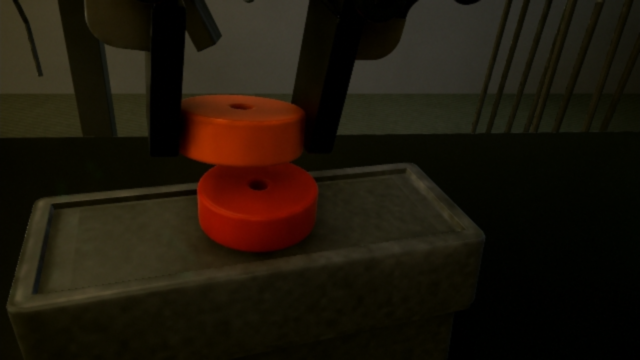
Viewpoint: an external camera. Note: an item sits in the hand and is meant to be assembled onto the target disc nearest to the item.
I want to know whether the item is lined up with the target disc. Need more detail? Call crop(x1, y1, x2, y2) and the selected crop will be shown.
crop(160, 10, 430, 280)
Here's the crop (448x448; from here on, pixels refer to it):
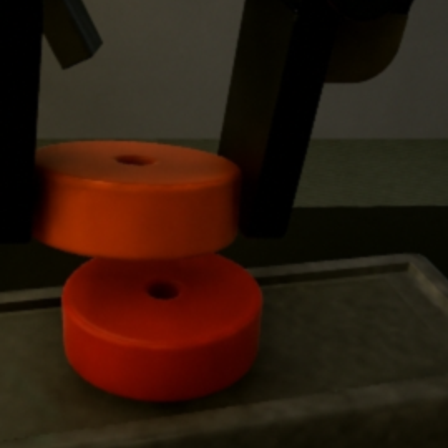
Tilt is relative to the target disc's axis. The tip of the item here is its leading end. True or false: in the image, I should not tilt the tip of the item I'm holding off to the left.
True
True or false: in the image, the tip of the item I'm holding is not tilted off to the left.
False
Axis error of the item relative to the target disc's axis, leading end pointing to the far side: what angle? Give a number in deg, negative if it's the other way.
-11
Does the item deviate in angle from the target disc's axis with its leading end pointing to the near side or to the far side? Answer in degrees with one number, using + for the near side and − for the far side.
11
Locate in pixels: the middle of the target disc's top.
(163, 287)
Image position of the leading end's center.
(132, 229)
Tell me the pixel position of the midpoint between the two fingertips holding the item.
(130, 209)
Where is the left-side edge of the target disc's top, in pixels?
(61, 288)
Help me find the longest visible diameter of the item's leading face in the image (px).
211 px
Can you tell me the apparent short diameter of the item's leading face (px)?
60 px
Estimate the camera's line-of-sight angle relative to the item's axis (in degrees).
74°
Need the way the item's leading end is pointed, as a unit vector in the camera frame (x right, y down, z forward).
[-0.09, 0.94, 0.33]
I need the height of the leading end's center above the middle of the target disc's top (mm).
11.0 mm
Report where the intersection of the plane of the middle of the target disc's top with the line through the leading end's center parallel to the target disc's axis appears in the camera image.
(133, 287)
